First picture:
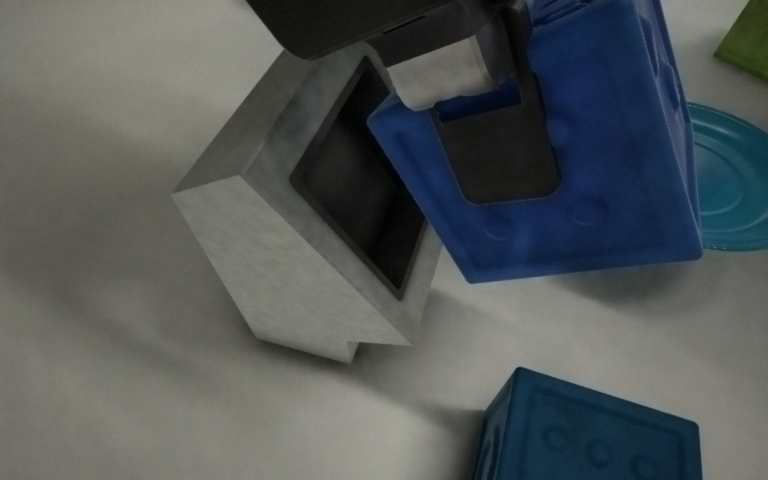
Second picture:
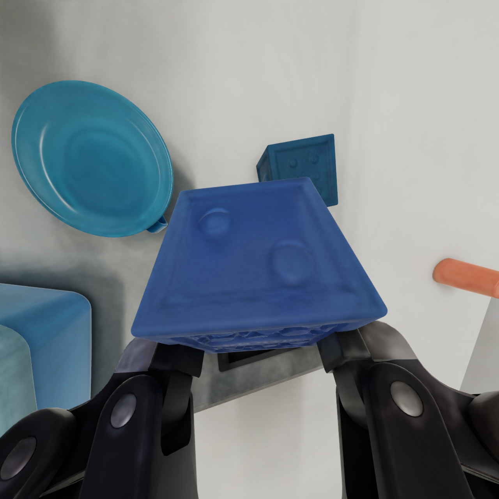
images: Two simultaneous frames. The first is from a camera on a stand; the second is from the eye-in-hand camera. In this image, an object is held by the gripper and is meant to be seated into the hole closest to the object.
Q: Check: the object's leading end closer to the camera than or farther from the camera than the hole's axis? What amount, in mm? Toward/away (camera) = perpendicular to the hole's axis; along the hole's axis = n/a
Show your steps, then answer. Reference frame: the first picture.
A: The first picture: leading end at [453, 156], hole at [383, 179]
The second picture: leading end at [256, 294], hole at [255, 308]
Let g be the gap along the axis, d the offset away from the first picture's camera, and s the offset downward in the first picture
s ≈ -2.5 mm
In the first picture it looks 21.1 mm out along the axis: 0.82 g + 0.57 d + 0.01 s = 21.1
In the second picture it looks 2.3 mm across the axis (right is positive): -0.84 d + 0.55 s = 2.3
Solving: g = 28.8 mm, d = -4.4 mm
So: closer, 4.4 mm
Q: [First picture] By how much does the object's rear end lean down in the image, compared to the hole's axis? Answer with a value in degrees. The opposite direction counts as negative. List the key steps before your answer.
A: Leading end at [453, 156]
50 mm back along its center line: [652, 92]
If it were straight, that would be at [656, 112]
The difference has a component of 19.8 px up in the image
At about 4.69 px/mm, that's 19.8 / 4.69 = 4.2 mm
Its rear end leans asin(4.2 / 50) = 5° that way, so its leading end points down in the image
So: -5
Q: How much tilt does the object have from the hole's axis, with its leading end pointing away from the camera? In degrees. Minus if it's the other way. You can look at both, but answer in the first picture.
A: +3
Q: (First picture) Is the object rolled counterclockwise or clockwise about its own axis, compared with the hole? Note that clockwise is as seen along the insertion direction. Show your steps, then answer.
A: Across its leading end, its midline runs from [406, 72] to [492, 226]
Matched to the hole, that would run from [400, 82] to [495, 215]
So it's rolled about 11° clockwise
So: clockwise
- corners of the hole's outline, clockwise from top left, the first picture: [366, 63], [438, 179], [400, 292], [298, 181]
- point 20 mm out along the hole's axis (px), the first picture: [435, 169]
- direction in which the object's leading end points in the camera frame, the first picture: [-0.75, 0.15, 0.65]
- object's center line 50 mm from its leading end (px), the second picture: [249, 235]
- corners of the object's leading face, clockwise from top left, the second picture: [213, 260], [292, 252], [319, 345], [205, 356]
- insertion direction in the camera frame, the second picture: [0.10, 0.68, 0.72]
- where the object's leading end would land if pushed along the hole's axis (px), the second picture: [259, 314]
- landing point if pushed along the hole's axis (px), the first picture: [374, 174]
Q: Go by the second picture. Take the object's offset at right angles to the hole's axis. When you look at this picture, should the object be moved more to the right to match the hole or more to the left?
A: left
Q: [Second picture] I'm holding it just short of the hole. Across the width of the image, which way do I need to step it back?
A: To the left.
